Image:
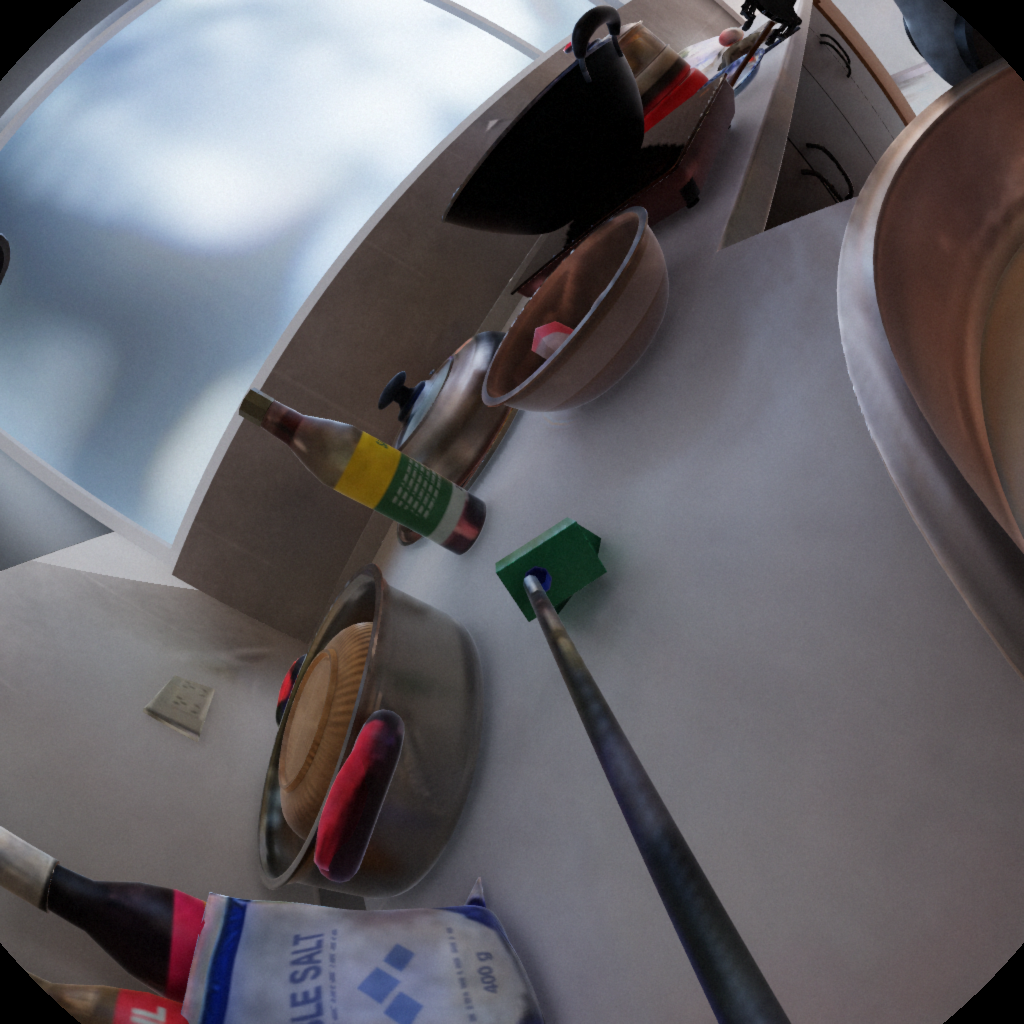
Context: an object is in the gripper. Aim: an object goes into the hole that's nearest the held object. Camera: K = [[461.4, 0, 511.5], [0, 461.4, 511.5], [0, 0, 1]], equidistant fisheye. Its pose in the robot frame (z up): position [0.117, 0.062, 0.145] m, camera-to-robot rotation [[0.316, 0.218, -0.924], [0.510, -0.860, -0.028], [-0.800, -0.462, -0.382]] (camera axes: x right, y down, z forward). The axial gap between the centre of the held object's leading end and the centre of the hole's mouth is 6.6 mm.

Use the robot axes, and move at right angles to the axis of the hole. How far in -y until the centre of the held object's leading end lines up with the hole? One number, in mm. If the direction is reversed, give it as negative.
-1.7

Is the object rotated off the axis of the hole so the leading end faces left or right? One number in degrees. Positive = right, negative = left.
-1.8

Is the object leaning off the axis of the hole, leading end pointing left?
Yes

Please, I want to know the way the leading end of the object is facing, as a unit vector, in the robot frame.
[-0.96, 0.00, -0.29]

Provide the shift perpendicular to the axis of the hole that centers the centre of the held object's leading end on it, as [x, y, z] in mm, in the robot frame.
[1.1, 1.7, -3.3]

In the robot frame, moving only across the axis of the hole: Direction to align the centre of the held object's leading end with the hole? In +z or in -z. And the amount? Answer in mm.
-z, 3.3 mm

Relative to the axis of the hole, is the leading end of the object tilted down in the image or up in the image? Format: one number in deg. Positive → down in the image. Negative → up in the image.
-1.1
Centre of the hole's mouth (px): (537, 580)
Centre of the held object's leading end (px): (531, 583)
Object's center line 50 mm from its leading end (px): (546, 614)
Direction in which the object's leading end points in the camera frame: [-0.07, -0.08, 0.99]
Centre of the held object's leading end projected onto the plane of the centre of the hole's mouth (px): (529, 580)
